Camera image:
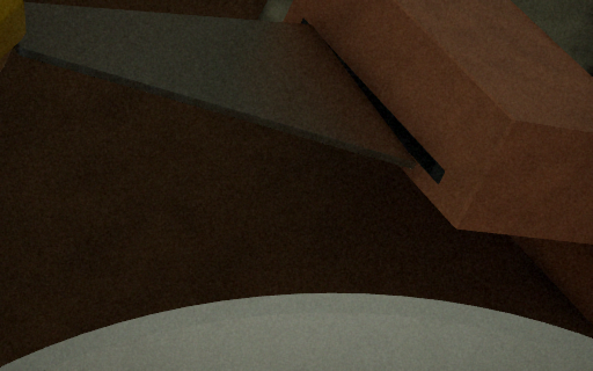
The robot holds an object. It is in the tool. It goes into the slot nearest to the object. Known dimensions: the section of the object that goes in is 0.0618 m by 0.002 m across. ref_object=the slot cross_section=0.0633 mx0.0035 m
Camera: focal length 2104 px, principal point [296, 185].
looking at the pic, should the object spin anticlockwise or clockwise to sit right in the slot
anticlockwise
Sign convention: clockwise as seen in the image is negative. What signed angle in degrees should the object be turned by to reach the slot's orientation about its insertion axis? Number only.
2
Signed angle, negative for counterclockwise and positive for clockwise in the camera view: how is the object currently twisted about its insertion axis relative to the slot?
2°
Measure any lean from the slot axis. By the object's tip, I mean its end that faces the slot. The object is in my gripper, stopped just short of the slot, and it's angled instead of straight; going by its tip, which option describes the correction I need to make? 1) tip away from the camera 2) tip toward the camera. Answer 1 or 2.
1
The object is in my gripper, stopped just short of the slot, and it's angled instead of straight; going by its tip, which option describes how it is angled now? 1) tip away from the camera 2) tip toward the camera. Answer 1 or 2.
2
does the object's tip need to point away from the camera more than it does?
yes
